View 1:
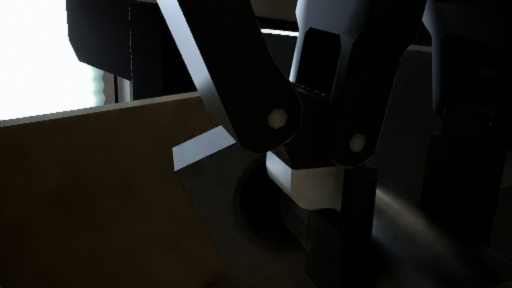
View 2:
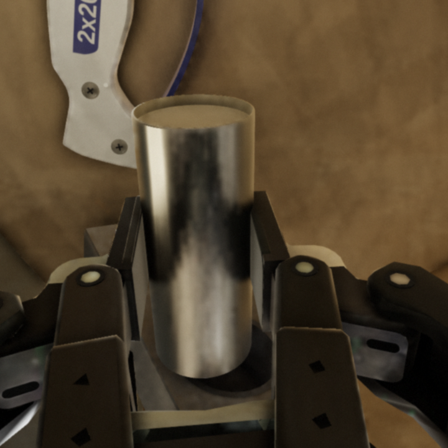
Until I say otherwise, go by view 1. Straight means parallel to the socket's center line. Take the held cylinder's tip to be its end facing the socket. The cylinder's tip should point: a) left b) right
b
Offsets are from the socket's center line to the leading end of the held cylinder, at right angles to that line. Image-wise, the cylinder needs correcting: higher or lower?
Lower
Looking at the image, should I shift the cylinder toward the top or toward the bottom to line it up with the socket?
Shift it toward the bottom of the image.
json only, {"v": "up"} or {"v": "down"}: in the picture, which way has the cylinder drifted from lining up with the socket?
{"v": "up"}
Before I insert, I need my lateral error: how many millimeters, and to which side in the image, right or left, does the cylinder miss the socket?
9.8 mm, right
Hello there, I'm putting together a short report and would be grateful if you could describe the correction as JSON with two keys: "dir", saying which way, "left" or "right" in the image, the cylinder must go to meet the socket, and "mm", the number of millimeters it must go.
{"dir": "left", "mm": 9.8}
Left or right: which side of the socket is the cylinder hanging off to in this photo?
right
